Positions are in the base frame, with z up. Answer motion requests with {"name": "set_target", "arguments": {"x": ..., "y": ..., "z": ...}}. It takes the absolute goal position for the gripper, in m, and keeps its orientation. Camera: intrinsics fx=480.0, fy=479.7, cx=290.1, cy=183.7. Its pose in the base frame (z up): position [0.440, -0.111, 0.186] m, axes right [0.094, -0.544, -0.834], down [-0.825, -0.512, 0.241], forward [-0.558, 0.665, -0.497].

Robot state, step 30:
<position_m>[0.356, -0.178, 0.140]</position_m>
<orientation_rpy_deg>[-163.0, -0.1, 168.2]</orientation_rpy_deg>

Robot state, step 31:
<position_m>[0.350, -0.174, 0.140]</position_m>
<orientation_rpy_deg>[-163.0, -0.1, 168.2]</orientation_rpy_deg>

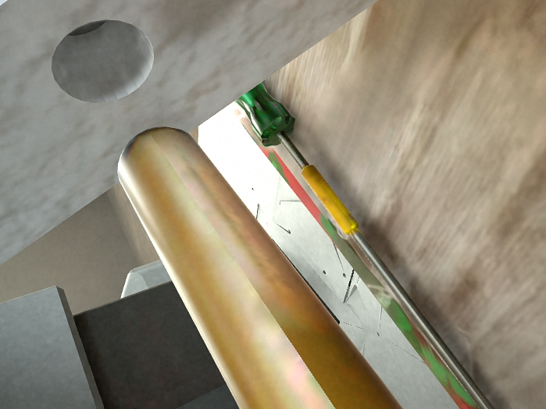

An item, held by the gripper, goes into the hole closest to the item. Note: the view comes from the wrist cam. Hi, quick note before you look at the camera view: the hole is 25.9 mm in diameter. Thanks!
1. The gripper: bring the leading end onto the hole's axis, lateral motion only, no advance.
{"name": "set_target", "arguments": {"x": 0.358, "y": -0.177, "z": 0.144}}

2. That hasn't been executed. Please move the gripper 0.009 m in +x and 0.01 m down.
{"name": "set_target", "arguments": {"x": 0.359, "y": -0.174, "z": 0.130}}

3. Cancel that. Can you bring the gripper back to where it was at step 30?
{"name": "set_target", "arguments": {"x": 0.356, "y": -0.178, "z": 0.140}}
